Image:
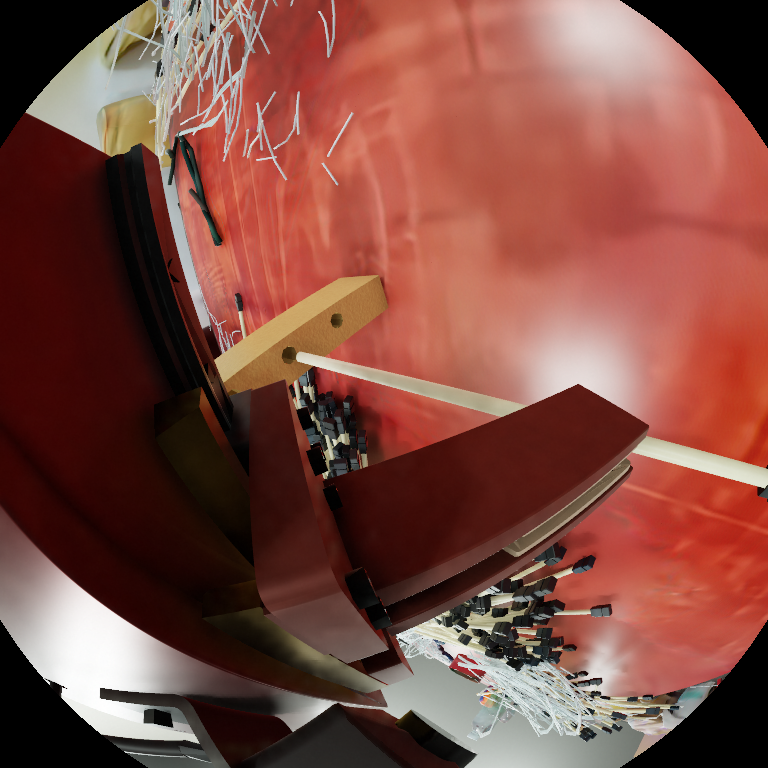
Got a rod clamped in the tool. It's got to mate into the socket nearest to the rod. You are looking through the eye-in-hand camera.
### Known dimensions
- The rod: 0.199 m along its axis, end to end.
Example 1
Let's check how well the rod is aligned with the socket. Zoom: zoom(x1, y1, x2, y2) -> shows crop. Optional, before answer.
zoom(240, 290, 340, 390)
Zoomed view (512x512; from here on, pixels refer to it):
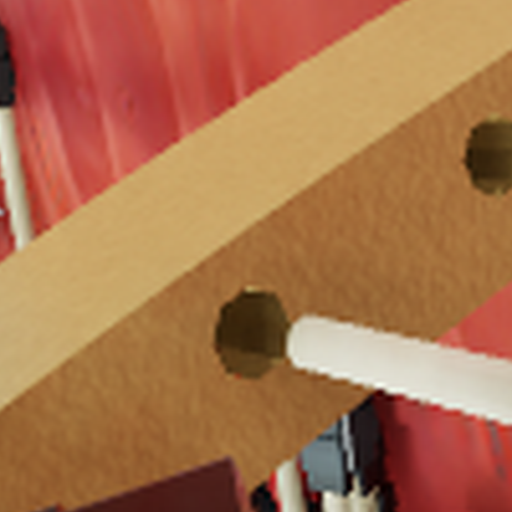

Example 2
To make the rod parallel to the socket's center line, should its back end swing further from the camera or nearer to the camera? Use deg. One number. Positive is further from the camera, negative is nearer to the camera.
0
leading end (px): (309, 342)
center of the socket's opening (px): (252, 334)
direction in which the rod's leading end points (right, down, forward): [-0.75, -0.20, 0.63]
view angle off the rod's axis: 35 deg
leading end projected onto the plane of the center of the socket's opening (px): (241, 327)
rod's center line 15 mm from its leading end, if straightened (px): (408, 363)
